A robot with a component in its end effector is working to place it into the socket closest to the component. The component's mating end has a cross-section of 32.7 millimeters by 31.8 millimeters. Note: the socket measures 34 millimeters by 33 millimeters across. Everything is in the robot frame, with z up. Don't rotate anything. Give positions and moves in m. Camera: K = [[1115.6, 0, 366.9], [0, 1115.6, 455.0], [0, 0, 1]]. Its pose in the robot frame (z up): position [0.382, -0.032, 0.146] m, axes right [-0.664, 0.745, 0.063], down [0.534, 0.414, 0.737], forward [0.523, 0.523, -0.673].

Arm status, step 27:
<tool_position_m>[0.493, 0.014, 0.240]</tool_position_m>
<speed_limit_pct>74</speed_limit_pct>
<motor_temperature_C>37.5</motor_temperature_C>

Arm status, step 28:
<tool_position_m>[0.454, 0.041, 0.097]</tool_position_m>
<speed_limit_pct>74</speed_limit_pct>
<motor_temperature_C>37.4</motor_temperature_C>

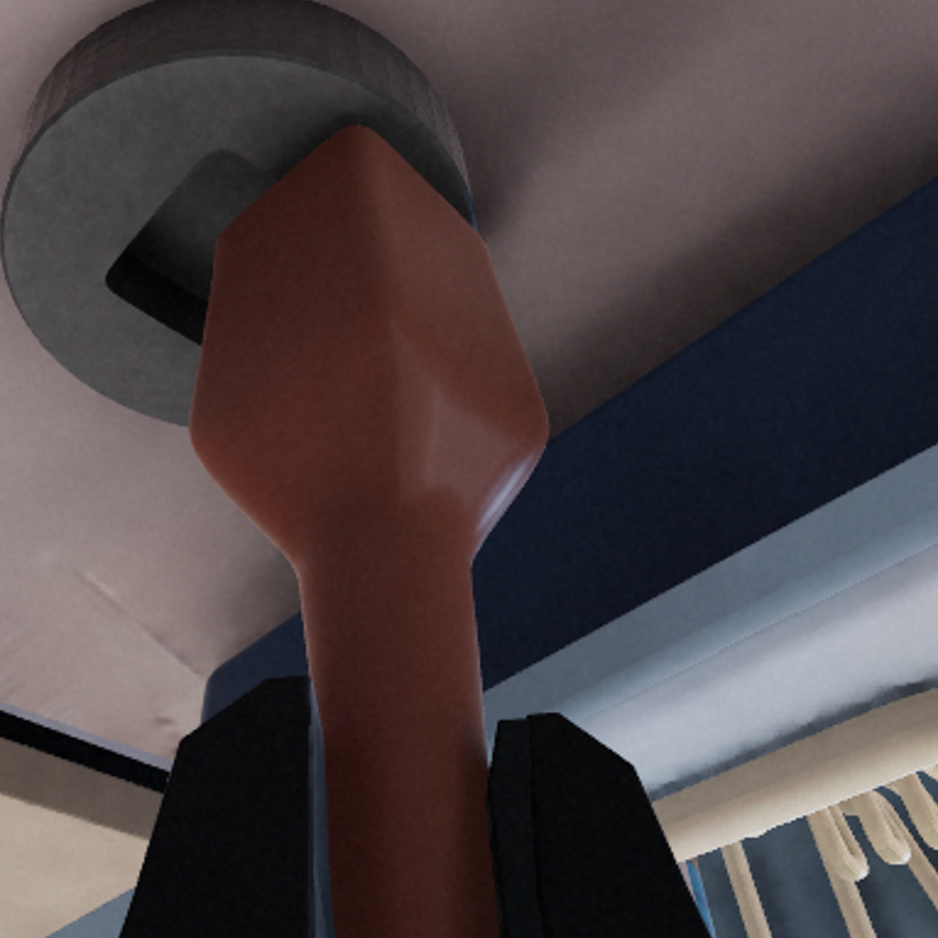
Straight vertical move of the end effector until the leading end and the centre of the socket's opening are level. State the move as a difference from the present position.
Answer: [0.000, 0.000, -0.003]
